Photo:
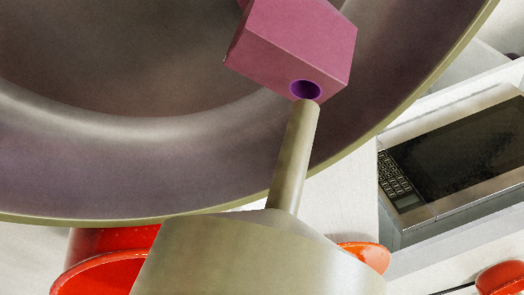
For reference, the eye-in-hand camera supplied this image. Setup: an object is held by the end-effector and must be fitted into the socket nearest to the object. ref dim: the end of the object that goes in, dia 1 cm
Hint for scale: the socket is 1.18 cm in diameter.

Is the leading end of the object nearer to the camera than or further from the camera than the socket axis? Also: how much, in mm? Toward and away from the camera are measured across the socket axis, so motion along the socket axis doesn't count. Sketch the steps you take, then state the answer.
Leading end at (306, 108), socket at (305, 90)
Gap along the axis ≈ 10.7 mm
Pushed straight in, it lands at (311, 85)
Its miss has a component of 6.3 px nearer to the camera
Scale that way ≈ 1.61 px/mm
Offset = 6.3 / 1.61 = 3.9 mm
Final answer: 3.9 mm nearer
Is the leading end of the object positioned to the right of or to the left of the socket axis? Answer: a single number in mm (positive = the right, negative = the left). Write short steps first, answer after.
Leading end at (306, 108), socket at (305, 90)
Gap along the axis ≈ 10.7 mm
Pushed straight in, it lands at (311, 85)
Its miss has a component of 4.9 px to the right
Scale that way ≈ 2.6 px/mm
Offset = 4.9 / 2.6 = 1.9 mm
Final answer: +1.9
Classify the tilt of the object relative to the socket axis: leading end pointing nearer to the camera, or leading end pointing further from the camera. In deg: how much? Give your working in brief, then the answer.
Leading end at (306, 108)
50 mm back along its center line: (273, 240)
If it were straight, that would be at (272, 245)
The difference has a component of 3.4 px nearer to the camera
At about 0.56 px/mm, that's 3.4 / 0.56 = 6.1 mm
Its tail end leans asin(6.1 / 50) = 7° that way, so its leading end points further from the camera
Final answer: 7° further
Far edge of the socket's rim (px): (303, 98)
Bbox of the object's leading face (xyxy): [292, 98, 319, 117]
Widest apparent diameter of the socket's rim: 30 px
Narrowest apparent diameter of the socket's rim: 18 px
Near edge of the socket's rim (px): (307, 80)
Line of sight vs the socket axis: 53°
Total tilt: 7°
